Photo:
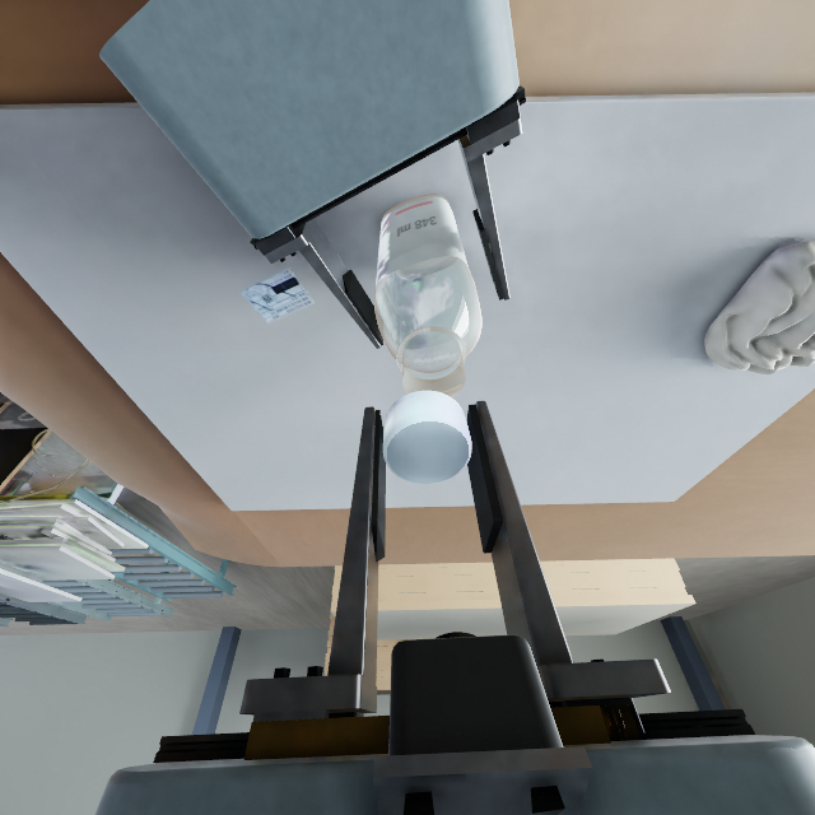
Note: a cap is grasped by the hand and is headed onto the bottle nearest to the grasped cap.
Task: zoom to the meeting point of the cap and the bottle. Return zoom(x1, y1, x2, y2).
zoom(340, 320, 530, 510)
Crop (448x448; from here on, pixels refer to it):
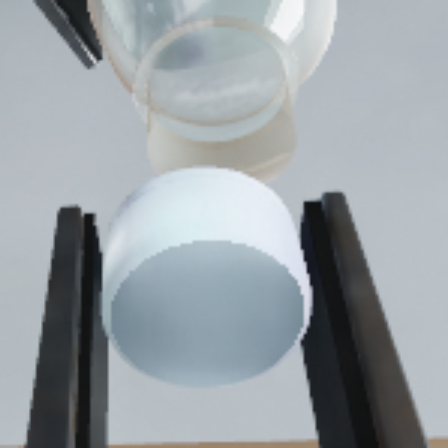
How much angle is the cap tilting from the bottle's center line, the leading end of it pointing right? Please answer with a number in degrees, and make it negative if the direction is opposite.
-2
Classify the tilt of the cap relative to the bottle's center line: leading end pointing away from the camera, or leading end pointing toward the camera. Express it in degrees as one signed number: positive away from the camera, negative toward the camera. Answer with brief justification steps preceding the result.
Leading end at [200, 248]
20 mm back along its center line: [207, 316]
If it were straight, that would be at [206, 335]
The difference has a component of 15.4 px toward the camera
At about 3.11 px/mm, that's 15.4 / 3.11 = 5.0 mm
Its tail end leans asin(5.0 / 20) = 14° that way, so its leading end points away from the camera
Answer: 14
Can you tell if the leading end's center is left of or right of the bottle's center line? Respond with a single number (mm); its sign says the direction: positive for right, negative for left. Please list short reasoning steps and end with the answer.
Leading end at [200, 248], bottle at [222, 147]
Gap along the axis ≈ 28.9 mm
Pushed straight on, it lands at [193, 145]
Its miss has a component of 28.5 px left
Scale that way ≈ 4.55 px/mm
Offset = 28.5 / 4.55 = 6.3 mm
Answer: -6.3
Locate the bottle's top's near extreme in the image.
[218, 89]
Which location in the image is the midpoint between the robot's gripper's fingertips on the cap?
[201, 254]
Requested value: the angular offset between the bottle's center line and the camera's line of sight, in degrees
44 degrees
